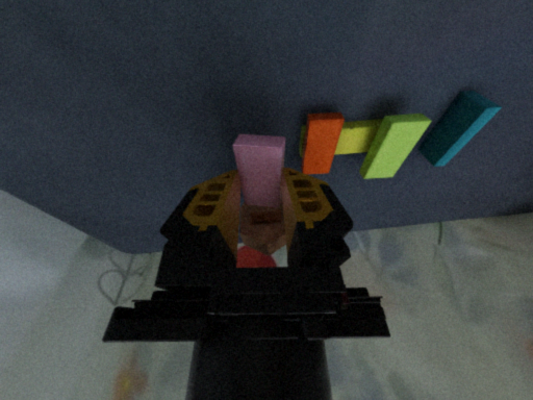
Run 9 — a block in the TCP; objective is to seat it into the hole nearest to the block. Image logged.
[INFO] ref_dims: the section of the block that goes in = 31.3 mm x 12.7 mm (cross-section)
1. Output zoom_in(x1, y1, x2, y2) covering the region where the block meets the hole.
zoom_in(180, 100, 330, 250)
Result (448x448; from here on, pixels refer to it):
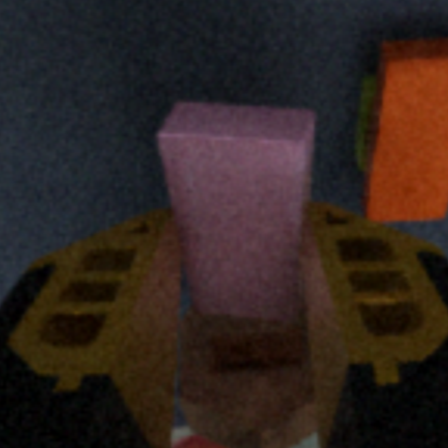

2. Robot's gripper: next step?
Turn the block 11.9° counterclockwise, as seen from its back end. Then guide it straight in.

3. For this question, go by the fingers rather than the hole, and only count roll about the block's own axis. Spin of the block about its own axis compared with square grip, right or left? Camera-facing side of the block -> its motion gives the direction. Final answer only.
Left

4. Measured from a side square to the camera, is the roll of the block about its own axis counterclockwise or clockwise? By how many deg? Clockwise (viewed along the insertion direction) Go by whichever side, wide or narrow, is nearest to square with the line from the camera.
12.3° clockwise

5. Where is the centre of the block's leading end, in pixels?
[249, 303]

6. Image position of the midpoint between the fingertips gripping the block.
[242, 223]

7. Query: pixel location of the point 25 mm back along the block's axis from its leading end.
[245, 245]

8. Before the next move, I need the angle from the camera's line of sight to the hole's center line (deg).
31.4

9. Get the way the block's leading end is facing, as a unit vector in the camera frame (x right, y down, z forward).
[0.03, 0.61, 0.79]

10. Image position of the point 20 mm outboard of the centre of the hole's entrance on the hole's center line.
[252, 317]

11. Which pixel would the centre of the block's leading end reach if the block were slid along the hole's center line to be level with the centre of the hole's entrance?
[254, 350]

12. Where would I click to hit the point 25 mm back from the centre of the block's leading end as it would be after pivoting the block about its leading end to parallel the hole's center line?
[242, 246]
